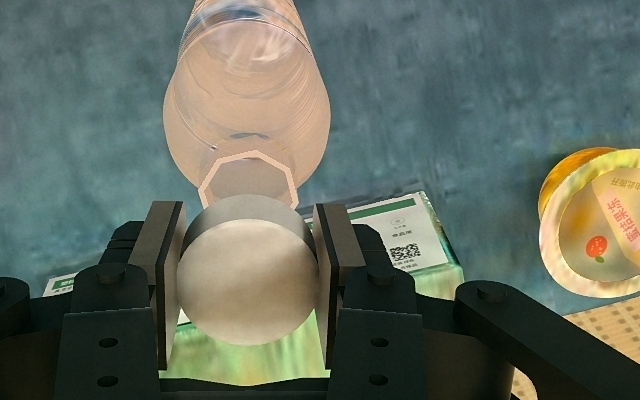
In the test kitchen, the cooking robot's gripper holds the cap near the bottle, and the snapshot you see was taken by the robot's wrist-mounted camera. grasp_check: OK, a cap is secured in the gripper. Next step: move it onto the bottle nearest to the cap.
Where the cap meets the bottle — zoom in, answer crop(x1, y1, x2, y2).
crop(140, 120, 420, 400)
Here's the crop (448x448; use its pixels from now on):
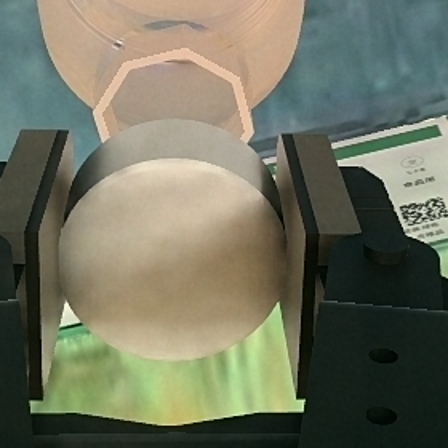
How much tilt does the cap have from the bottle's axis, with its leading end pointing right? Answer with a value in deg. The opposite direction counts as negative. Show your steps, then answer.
Leading end at x=174, y=218
10 mm back along its center line: x=174, y=252
If it were straight, that would be at x=174, y=254
The difference has a component of 0.9 px left
At about 7.51 px/mm, that's 0.9 / 7.51 = 0.1 mm
Its rear end leans asin(0.1 / 10) = 1° that way, so its leading end points right
Answer: 1
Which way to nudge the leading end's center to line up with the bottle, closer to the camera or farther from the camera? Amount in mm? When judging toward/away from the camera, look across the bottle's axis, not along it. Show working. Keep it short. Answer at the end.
Leading end at x=174, y=218, bottle at x=174, y=122
Gap along the axis ≈ 20.9 mm
Pushed straight on, it lands at x=173, y=153
Its miss has a component of 31.1 px farther from the camera
Scale that way ≈ 5.79 px/mm
Offset = 31.1 / 5.79 = 5.4 mm
Answer: Closer, 5.4 mm
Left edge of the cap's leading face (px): x=65, y=219
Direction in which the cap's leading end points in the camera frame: [-0.08, -0.39, 0.92]
